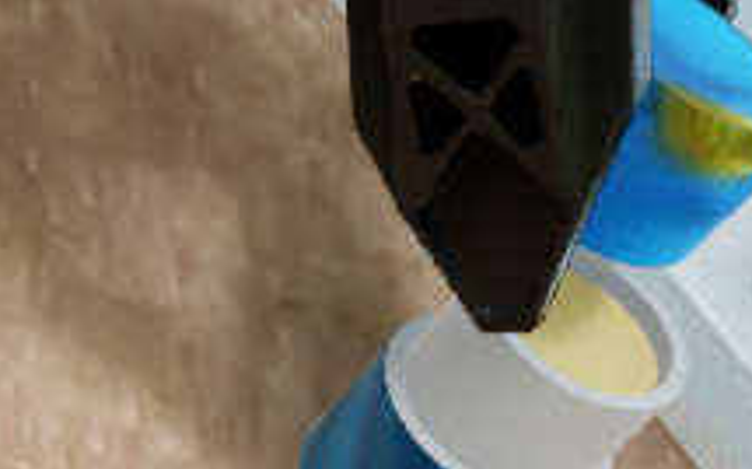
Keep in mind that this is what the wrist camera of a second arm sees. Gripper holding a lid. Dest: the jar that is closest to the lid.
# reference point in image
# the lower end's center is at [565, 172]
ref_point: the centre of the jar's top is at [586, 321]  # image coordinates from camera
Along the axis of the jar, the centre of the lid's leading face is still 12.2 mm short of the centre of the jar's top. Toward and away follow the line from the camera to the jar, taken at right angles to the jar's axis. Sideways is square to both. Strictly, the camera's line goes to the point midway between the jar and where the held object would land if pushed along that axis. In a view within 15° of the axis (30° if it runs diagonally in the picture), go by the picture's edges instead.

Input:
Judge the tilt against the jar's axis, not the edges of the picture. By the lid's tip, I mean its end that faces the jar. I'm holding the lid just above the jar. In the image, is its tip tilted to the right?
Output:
No

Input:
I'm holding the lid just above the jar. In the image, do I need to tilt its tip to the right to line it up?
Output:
Yes

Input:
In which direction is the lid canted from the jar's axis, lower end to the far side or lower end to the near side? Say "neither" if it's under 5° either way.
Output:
near side

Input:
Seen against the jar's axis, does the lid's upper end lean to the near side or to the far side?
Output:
far side

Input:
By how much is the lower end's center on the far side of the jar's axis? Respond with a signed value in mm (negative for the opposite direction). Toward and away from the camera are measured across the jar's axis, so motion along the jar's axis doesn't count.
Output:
2.0

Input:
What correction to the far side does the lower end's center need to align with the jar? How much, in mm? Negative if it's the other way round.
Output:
-2.0

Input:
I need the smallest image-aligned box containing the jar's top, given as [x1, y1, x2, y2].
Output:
[484, 236, 689, 409]

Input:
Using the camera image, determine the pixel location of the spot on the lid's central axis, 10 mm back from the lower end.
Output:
[630, 105]

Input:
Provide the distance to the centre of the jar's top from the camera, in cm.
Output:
29.4 cm

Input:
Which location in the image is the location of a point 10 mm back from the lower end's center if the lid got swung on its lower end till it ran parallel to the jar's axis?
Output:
[622, 109]

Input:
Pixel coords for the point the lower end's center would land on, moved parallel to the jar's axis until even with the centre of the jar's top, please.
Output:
[501, 243]
